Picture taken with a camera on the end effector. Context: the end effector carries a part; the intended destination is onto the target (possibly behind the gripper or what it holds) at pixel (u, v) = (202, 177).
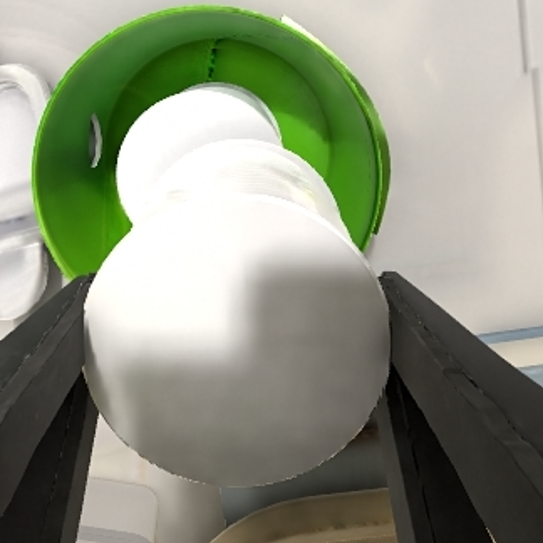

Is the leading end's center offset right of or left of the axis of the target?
Right
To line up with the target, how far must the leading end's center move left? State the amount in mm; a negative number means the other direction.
14
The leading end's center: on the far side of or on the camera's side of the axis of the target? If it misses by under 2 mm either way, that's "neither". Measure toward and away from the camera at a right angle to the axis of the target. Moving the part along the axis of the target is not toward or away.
Far side
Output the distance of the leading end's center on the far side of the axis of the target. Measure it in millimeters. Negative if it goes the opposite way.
6
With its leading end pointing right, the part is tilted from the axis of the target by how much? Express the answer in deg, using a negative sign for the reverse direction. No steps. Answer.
-1
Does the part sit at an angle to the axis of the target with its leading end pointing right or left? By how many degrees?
Left, 1°
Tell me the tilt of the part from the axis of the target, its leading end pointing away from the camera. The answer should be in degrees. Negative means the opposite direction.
-1
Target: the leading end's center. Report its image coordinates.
(241, 237)
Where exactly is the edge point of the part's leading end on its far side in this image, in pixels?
(217, 328)
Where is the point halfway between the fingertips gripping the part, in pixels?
(238, 300)
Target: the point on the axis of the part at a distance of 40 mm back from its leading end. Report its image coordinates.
(237, 328)
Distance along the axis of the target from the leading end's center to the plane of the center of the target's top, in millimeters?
Unclear from nearly end-on: roughly 13 to 29 mm. A look from the side would help.
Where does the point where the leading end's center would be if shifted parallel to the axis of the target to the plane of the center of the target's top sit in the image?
(243, 210)
